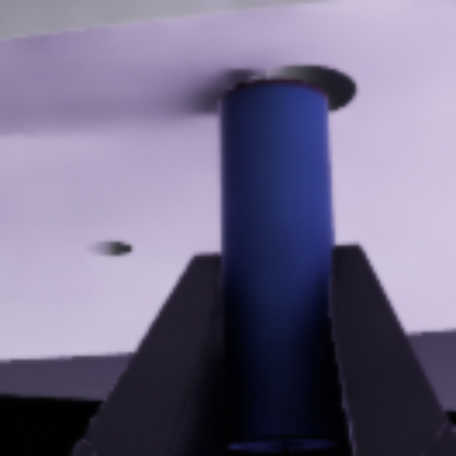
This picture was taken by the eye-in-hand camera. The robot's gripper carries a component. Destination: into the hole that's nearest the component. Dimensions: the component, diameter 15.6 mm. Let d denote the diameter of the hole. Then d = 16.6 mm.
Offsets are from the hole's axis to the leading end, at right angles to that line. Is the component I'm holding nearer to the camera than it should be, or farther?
It's nearer than it should be.

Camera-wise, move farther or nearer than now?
Farther

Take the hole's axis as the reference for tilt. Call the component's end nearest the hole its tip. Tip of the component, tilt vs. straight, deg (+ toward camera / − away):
4°

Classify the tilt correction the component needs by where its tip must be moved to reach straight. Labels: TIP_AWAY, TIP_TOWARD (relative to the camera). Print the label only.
TIP_AWAY
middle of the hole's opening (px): (298, 93)
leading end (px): (272, 98)
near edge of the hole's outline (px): (297, 65)
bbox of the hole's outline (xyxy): [241, 65, 356, 119]
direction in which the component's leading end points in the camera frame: [-0.03, -0.96, 0.29]
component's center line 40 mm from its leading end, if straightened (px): (285, 373)
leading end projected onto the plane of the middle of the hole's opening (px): (272, 86)
